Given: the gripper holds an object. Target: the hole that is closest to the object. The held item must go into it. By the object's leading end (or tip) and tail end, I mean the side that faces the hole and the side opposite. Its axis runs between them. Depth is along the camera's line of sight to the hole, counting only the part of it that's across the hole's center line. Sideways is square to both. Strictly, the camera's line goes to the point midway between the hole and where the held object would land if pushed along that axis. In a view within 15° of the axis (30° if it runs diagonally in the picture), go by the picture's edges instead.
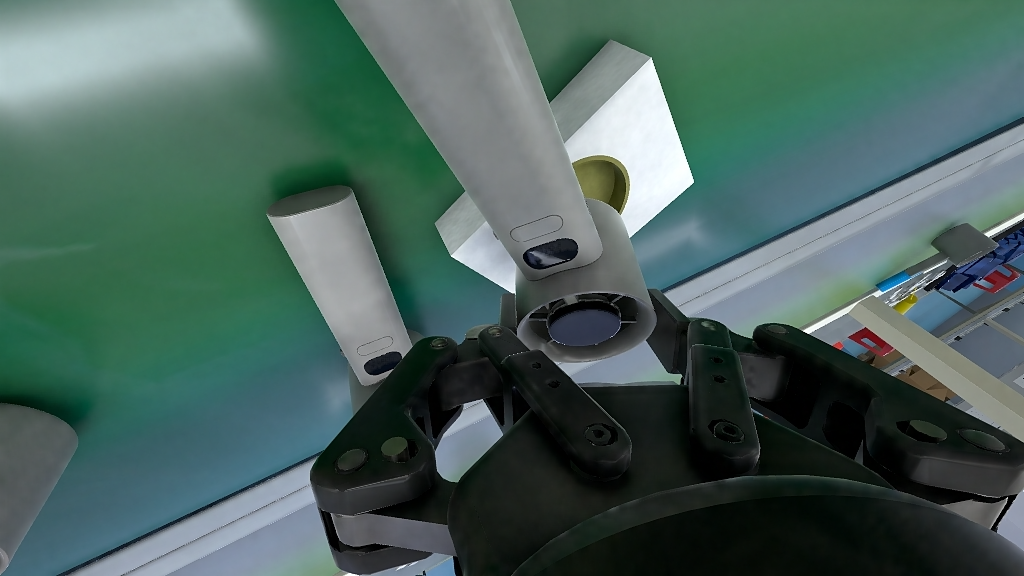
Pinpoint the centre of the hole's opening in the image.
(579, 211)
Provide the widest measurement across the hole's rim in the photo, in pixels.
113 px
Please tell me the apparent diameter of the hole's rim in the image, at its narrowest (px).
72 px
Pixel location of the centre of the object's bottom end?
(569, 239)
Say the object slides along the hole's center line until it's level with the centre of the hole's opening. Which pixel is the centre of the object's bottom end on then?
(555, 223)
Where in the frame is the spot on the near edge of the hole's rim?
(554, 180)
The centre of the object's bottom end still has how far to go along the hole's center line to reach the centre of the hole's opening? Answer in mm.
14.8 mm
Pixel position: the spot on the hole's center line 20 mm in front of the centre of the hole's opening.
(600, 233)
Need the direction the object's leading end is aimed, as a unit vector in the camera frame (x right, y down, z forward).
[-0.03, -0.79, 0.61]
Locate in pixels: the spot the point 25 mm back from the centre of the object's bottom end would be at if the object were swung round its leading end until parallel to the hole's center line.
(596, 271)
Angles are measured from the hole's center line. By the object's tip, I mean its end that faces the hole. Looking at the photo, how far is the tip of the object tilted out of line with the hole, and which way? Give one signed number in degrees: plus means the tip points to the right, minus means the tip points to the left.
21°
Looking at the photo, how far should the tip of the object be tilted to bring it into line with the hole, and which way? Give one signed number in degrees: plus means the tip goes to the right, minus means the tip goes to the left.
-21°
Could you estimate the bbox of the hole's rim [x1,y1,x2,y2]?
[531, 159, 625, 253]
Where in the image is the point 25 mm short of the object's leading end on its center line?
(575, 278)
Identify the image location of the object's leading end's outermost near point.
(540, 205)
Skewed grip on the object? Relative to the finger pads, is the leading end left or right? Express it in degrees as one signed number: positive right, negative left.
-1
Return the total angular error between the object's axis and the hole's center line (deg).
23°
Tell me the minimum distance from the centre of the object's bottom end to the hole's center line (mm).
15.0 mm
